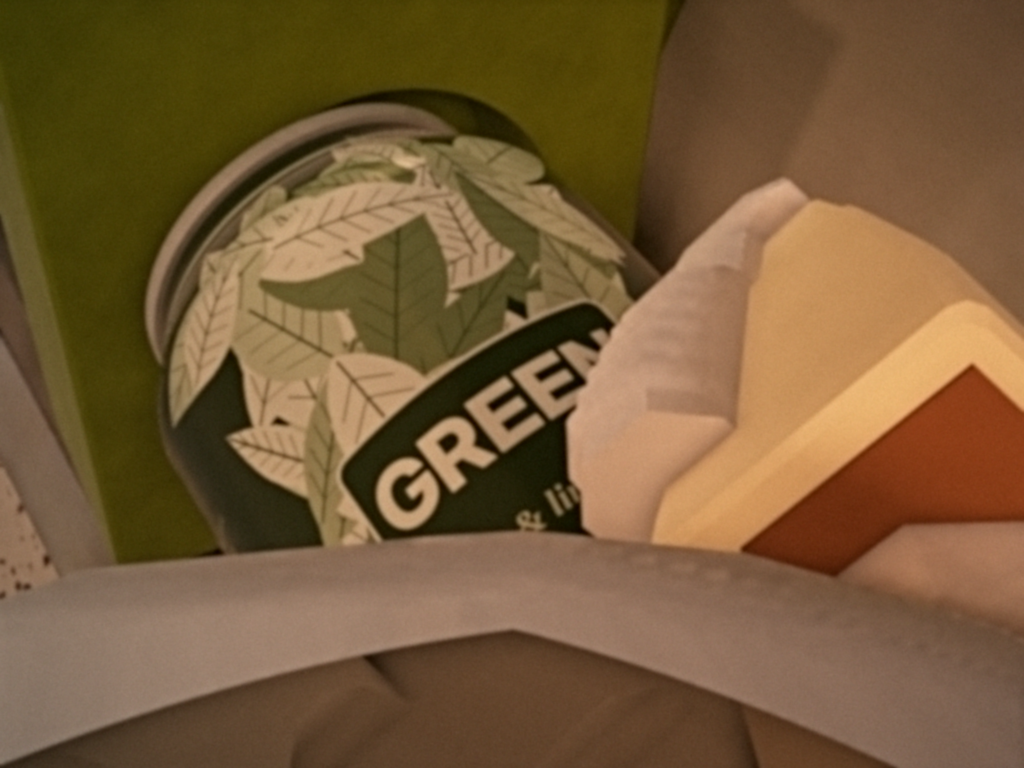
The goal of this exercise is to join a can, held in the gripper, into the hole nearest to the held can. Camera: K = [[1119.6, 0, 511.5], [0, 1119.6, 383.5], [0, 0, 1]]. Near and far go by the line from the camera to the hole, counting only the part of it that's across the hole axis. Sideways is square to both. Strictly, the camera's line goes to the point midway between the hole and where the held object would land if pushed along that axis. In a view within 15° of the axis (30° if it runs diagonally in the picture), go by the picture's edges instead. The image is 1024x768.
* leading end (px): (322, 261)
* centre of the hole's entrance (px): (381, 287)
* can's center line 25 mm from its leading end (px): (412, 375)
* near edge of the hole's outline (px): (267, 143)
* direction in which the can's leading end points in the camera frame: [-0.57, -0.68, 0.47]
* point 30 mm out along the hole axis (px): (467, 391)
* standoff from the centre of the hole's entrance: 10 mm
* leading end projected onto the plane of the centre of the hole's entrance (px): (295, 227)
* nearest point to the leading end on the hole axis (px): (409, 321)
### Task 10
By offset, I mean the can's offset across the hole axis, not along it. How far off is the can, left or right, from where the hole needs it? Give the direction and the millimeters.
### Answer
5 mm left
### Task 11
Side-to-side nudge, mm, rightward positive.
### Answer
5 mm
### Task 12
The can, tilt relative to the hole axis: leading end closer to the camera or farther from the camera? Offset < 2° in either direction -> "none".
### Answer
closer
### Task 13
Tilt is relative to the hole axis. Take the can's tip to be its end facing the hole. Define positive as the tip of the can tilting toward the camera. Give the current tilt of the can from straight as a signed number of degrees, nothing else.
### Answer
12
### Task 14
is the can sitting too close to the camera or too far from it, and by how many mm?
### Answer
too close to the camera, 20 mm
